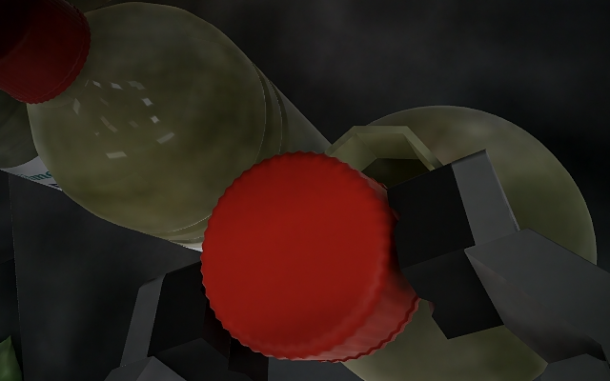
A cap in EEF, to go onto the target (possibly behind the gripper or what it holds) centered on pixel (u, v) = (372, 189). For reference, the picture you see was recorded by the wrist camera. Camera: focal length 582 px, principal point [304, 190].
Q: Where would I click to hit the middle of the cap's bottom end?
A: [335, 265]
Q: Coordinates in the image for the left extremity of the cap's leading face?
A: [252, 270]
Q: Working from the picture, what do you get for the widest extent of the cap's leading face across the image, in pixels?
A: 189 px
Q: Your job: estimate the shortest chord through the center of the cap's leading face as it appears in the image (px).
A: 174 px
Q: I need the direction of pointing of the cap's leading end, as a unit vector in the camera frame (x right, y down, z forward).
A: [0.41, 0.23, 0.88]
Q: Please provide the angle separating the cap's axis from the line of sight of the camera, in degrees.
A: 22.2°
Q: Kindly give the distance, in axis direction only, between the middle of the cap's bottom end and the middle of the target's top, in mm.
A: 3.5 mm
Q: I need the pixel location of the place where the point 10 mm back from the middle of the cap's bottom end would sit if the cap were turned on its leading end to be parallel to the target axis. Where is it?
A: [313, 255]
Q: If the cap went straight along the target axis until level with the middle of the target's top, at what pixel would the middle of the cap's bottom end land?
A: [341, 267]
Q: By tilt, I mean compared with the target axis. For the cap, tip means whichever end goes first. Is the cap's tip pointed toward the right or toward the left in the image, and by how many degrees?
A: Toward the right, 2.6°
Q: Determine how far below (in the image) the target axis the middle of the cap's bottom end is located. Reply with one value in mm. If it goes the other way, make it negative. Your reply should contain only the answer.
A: 13.2
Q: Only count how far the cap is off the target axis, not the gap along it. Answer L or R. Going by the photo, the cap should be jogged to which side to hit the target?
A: R
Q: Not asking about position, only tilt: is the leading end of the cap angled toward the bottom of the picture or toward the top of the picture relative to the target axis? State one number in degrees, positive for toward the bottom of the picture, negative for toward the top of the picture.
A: -1.3
